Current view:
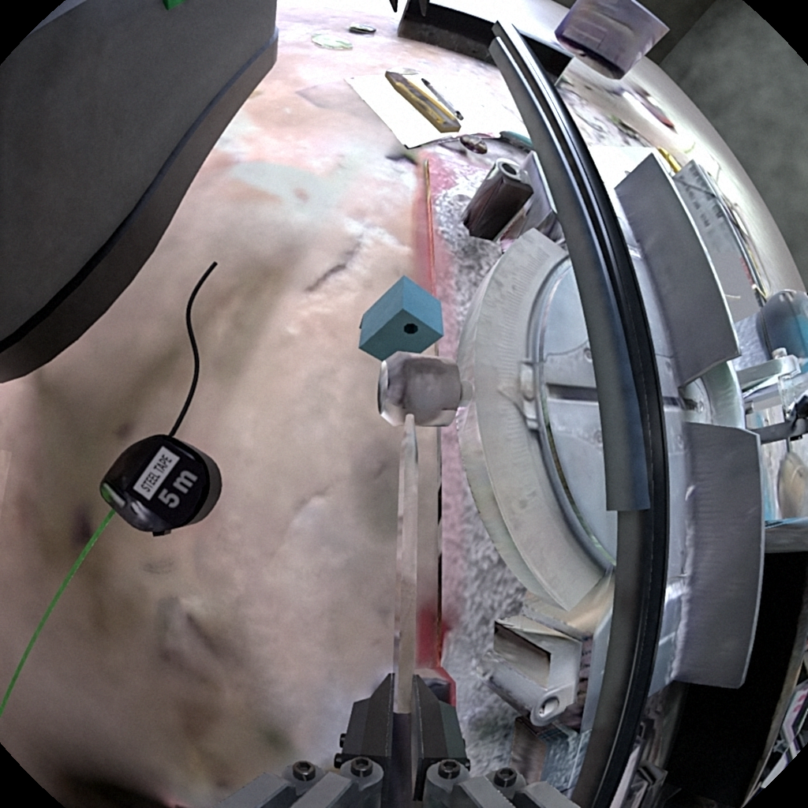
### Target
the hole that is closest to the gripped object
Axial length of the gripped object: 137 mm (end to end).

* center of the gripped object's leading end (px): (410, 415)
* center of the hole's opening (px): (410, 328)
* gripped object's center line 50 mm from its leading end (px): (408, 513)
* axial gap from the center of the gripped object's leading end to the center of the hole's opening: 71.7 mm
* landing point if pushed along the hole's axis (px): (410, 321)
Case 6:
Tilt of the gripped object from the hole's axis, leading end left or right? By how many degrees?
0°
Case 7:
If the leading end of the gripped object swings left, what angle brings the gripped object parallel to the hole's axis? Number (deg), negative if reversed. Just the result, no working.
0
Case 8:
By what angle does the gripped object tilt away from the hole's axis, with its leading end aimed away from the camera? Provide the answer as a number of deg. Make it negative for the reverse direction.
-3
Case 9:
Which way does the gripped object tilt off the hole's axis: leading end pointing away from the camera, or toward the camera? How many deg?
toward, 3°
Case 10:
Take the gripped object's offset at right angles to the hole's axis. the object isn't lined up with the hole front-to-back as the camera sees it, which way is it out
forward, toward the camera
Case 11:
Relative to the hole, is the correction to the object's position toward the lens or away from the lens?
Away from the lens
